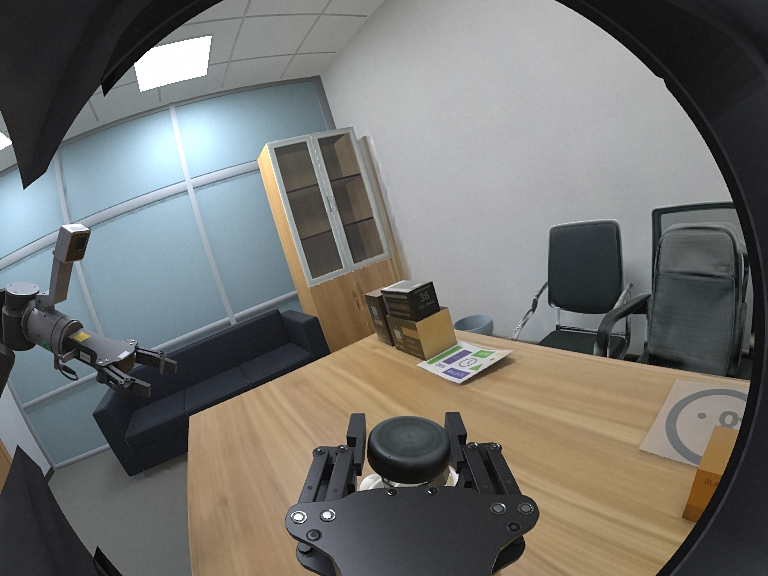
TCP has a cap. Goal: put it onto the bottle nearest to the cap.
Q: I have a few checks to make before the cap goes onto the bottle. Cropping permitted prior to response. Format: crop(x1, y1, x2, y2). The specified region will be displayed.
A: crop(340, 390, 480, 530)
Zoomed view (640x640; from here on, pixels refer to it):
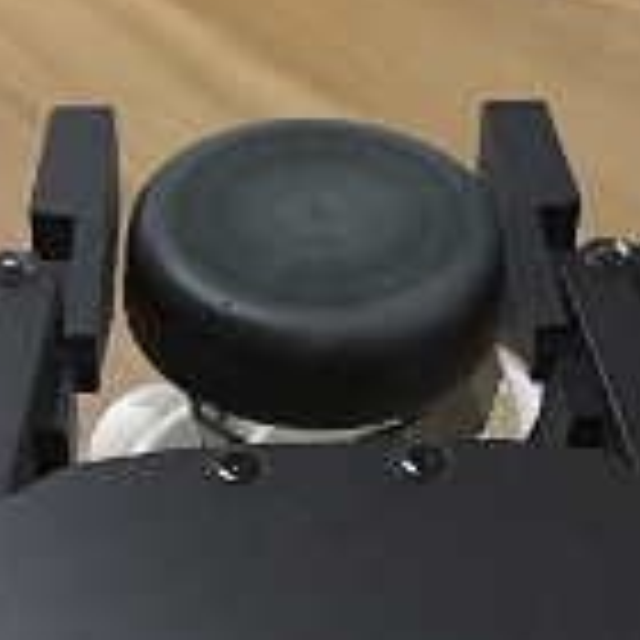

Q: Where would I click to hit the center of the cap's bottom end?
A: (313, 301)

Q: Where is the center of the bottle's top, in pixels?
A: (334, 345)

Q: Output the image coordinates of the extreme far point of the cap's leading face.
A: (279, 189)

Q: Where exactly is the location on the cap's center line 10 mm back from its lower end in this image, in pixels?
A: (319, 233)

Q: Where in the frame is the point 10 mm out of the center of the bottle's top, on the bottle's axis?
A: (311, 282)

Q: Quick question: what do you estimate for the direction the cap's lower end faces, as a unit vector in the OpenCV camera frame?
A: [-0.03, 0.97, 0.25]

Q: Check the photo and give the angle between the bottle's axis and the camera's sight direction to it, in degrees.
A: 50°

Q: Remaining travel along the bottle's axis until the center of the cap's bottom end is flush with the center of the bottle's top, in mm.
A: 8.7 mm

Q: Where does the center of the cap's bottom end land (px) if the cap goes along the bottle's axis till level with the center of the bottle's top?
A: (333, 356)

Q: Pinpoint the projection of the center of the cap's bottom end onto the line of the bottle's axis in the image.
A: (314, 290)

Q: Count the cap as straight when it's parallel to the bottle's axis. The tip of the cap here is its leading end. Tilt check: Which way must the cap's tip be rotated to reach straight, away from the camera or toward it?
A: The tip must be rotated 6° toward the camera.

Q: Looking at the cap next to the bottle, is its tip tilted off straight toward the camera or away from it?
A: Its tip is tilted off away from the camera.

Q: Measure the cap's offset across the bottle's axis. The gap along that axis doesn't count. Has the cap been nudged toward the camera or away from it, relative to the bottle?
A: Toward it

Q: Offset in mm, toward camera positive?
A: 1.8 mm
